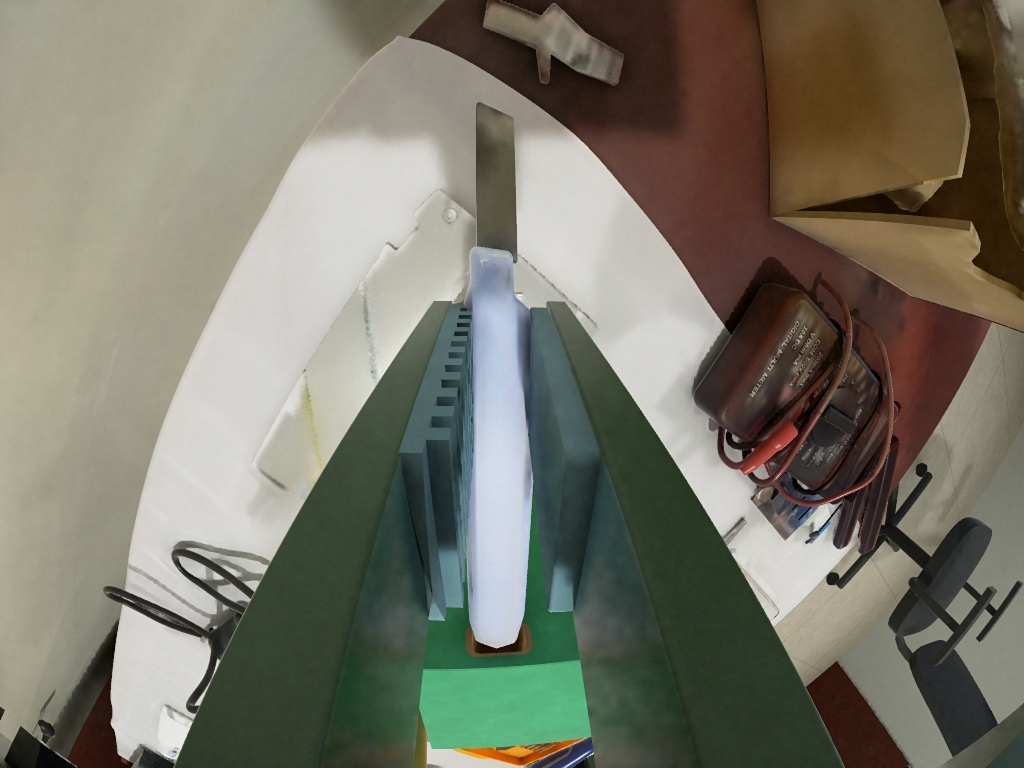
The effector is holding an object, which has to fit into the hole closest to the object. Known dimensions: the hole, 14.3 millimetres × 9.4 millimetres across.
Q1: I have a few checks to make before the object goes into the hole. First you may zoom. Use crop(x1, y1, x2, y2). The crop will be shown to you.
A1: crop(400, 470, 620, 690)
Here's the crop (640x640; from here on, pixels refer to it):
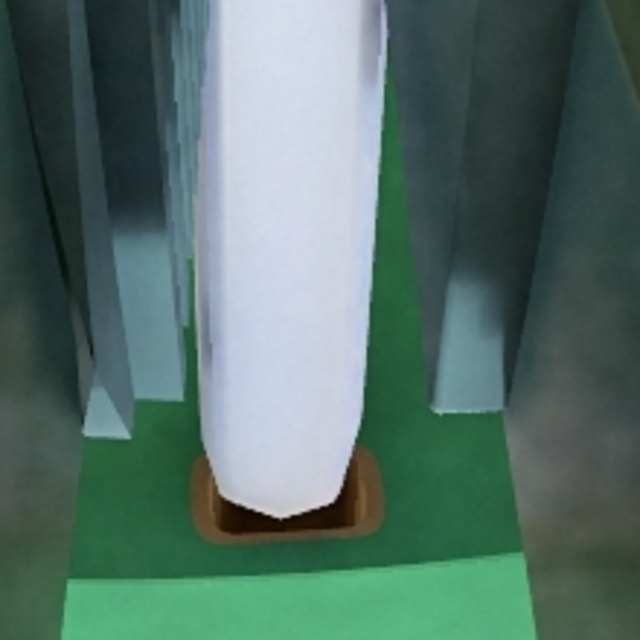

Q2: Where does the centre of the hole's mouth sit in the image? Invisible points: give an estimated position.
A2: (287, 492)

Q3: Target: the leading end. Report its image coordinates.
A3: (283, 492)

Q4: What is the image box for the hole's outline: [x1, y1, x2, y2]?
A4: [208, 451, 366, 534]

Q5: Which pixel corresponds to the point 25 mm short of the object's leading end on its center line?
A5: (285, 298)

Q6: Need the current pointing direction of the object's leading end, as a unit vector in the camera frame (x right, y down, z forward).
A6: [-0.03, 0.95, 0.31]

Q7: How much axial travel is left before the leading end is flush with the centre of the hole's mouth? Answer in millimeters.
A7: 0.7 mm

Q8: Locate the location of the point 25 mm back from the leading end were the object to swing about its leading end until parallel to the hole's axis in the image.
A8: (280, 303)

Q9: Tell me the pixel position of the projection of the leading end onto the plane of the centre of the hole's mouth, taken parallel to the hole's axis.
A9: (284, 496)

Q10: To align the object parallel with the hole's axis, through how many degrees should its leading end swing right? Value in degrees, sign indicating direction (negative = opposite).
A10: 1

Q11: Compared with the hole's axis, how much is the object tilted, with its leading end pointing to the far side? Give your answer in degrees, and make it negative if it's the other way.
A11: -1

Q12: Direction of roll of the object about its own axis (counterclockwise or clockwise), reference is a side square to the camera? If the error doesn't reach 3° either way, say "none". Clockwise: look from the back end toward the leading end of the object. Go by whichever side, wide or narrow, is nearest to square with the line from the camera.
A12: counterclockwise

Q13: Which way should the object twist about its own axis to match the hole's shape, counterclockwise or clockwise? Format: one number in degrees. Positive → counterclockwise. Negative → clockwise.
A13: -2
